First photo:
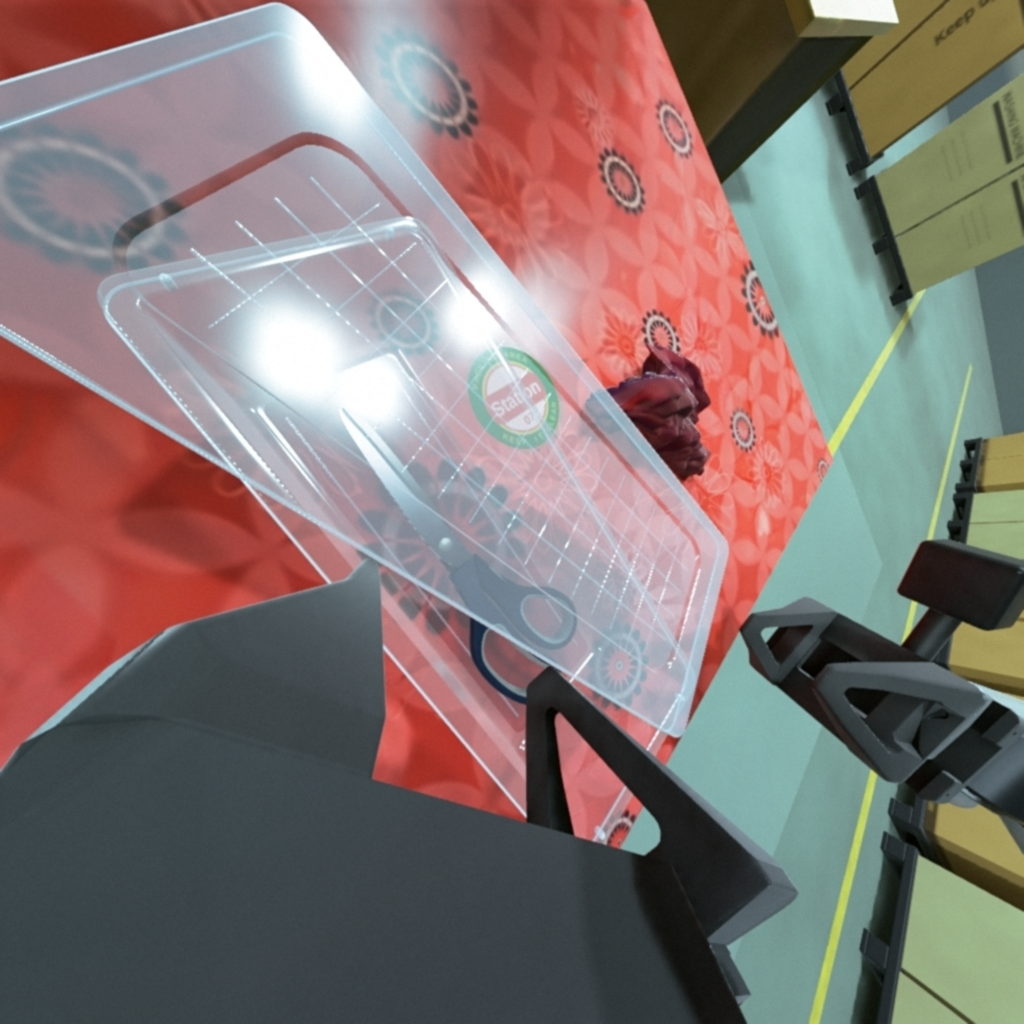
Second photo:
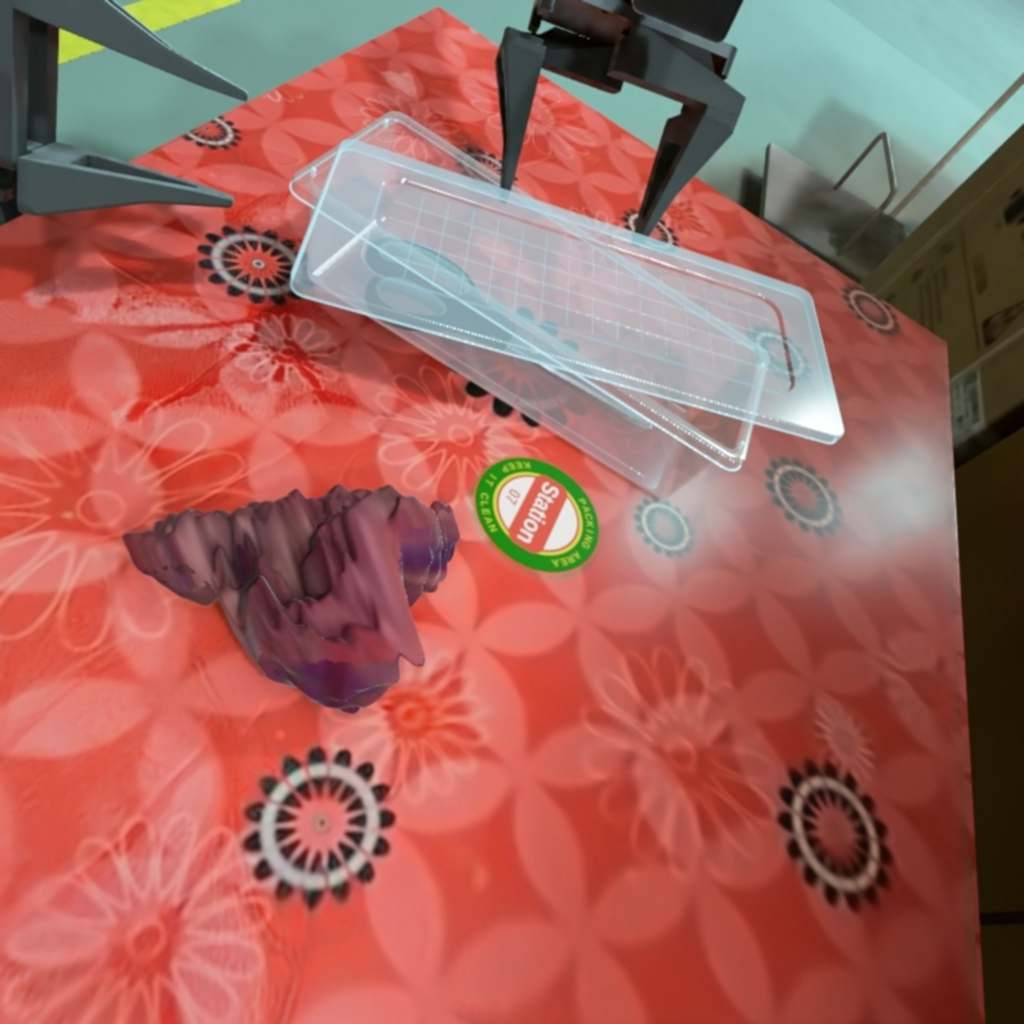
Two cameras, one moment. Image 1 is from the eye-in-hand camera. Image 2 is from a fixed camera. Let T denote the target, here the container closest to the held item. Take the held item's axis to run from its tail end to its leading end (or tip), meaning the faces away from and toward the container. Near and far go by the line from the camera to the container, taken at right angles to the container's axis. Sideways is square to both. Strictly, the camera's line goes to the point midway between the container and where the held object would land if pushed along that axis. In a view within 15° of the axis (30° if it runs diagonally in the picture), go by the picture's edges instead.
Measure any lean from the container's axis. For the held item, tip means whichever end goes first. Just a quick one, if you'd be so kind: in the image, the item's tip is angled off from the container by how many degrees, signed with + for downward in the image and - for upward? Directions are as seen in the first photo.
-2°

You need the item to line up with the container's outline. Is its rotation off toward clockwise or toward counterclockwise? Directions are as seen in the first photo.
It's off toward counterclockwise.

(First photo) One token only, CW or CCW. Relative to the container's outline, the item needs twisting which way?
CW

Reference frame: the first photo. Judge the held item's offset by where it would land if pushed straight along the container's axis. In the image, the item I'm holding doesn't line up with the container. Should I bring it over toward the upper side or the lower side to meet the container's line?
lower

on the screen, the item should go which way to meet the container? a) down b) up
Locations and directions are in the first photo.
a

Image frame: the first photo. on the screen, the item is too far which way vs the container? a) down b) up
b

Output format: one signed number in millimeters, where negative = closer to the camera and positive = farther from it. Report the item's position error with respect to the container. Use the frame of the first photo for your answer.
11.7

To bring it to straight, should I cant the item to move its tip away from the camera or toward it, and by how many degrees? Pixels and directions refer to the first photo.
Tip away from the camera, 5°

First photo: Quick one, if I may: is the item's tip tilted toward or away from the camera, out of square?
Toward
